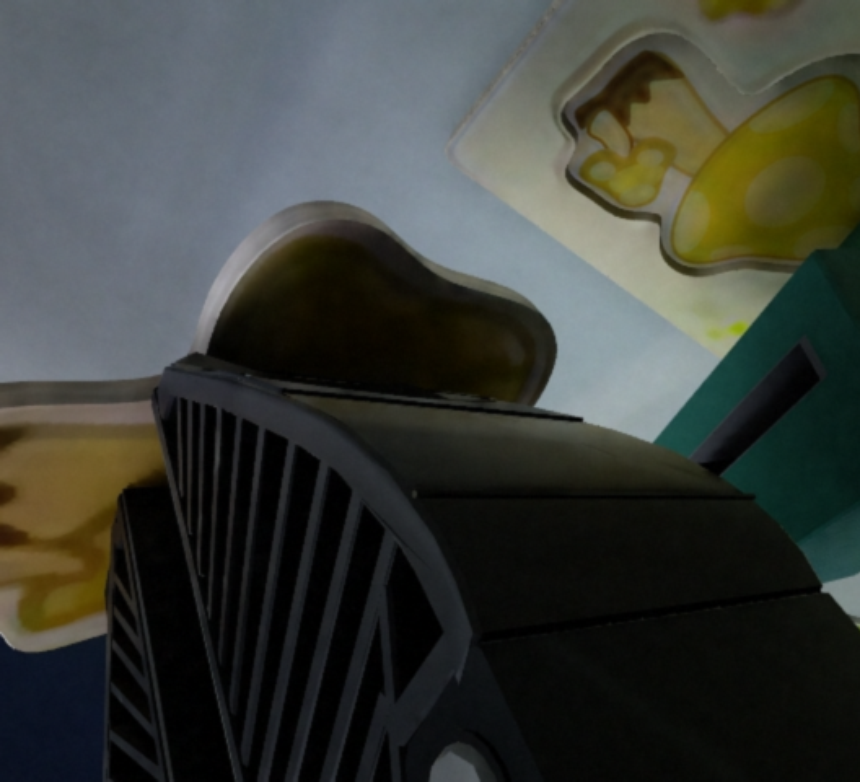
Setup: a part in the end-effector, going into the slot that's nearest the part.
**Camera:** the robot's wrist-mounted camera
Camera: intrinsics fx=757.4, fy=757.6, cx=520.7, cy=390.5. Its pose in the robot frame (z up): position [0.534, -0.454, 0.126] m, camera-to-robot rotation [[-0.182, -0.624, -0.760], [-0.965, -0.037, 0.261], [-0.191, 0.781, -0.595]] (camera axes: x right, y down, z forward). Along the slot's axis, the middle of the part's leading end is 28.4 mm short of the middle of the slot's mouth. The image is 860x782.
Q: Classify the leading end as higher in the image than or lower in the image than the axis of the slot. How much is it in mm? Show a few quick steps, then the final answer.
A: Leading end at [551, 348], slot at [741, 428]
Gap along the axis ≈ 28.4 mm
Pushed straight in, it lands at [742, 332]
Its miss has a component of 95.5 px toward the top of the picture
Scale that way ≈ 7.36 px/mm
Offset = 95.5 / 7.36 = 13.0 mm
Final answer: 13.0 mm higher
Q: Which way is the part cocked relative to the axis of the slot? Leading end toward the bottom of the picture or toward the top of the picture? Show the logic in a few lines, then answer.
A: Leading end at [551, 348]
50 mm back along its center line: [110, 520]
If it were straight, that would be at [77, 389]
The difference has a component of 133.8 px toward the bottom of the picture
At about 10.46 px/mm, that's 133.8 / 10.46 = 12.8 mm
Its back end leans asin(12.8 / 50) = 15° that way, so its leading end points toward the top of the picture
Final answer: up
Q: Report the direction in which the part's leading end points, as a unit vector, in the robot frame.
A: [-0.22, -0.72, -0.66]
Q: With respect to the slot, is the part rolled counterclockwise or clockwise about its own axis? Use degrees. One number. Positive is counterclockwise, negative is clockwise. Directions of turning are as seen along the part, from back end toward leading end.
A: +12
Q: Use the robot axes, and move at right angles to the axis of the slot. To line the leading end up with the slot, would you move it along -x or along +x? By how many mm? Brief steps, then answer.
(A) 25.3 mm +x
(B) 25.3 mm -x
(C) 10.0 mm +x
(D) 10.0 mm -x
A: Move toward the bottom of the picture ≈ 13.0 mm, along [-0.62, -0.15, 0.77]
Move to the far side ≈ 2.8 mm, along [-0.68, 0.60, -0.43]
x: 13.0 × -0.62 + 2.8 × -0.68 = -10.0 mm
Final answer: D
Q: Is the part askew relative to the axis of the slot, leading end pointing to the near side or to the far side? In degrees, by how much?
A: 0 deg
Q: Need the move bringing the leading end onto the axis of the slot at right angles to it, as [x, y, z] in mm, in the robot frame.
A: [-10.0, -0.3, 8.7]
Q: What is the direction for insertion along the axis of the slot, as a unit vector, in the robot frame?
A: [-0.39, -0.79, -0.48]
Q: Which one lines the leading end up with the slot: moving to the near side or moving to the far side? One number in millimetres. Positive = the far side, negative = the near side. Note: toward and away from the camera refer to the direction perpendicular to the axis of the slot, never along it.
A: +2.8
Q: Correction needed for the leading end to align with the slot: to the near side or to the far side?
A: far side
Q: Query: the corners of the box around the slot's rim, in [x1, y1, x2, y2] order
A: [681, 341, 820, 498]
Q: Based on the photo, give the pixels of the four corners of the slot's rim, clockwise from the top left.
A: [798, 341], [820, 379], [695, 498], [681, 465]
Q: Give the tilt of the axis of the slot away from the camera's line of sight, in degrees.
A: 52
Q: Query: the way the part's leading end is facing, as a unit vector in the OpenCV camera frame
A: [0.86, -0.35, 0.37]
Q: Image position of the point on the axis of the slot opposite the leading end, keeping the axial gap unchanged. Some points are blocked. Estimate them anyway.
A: [554, 455]
